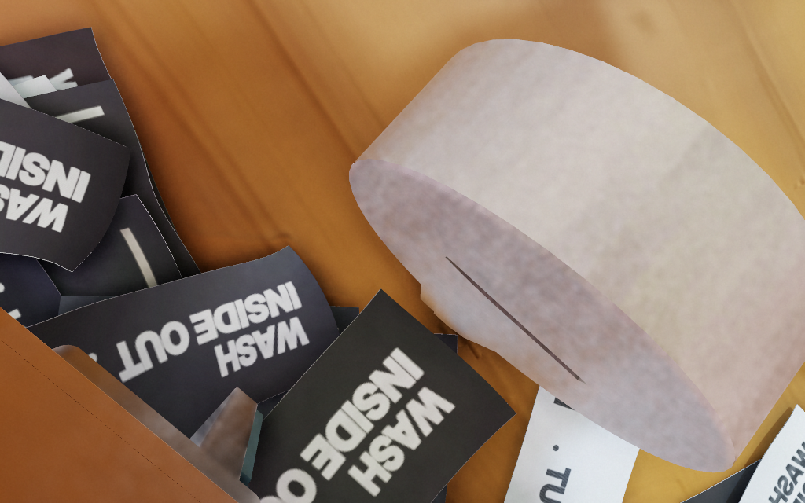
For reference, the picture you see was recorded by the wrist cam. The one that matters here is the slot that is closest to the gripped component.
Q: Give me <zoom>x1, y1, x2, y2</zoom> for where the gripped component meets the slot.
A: <zoom>330, 103, 730, 503</zoom>
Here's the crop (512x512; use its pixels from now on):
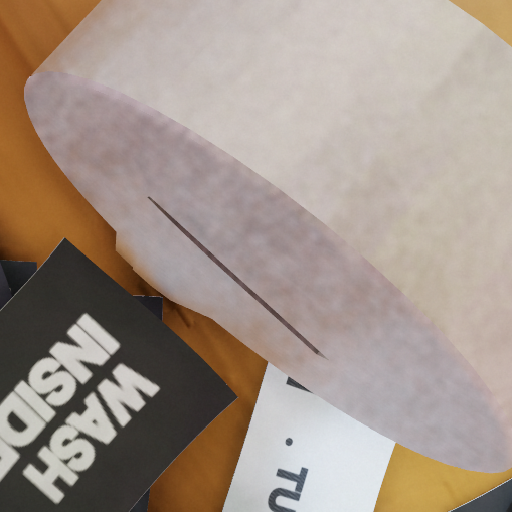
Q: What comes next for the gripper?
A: Swing the gripped component's back end 4° toward the viewer, pivoting on its leading end. Move the gripped component 7 mm to the right and 2 mm toward the viewer. Then guide it straight in.
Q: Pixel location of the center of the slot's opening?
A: (236, 279)
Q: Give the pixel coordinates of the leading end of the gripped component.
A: (154, 313)
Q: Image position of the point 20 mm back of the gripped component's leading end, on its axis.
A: (75, 405)
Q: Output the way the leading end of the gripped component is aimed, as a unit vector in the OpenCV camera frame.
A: [0.66, -0.74, 0.12]
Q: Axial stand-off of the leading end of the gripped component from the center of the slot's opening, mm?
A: 13 mm
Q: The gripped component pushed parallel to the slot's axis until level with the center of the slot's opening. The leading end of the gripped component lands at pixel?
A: (202, 255)
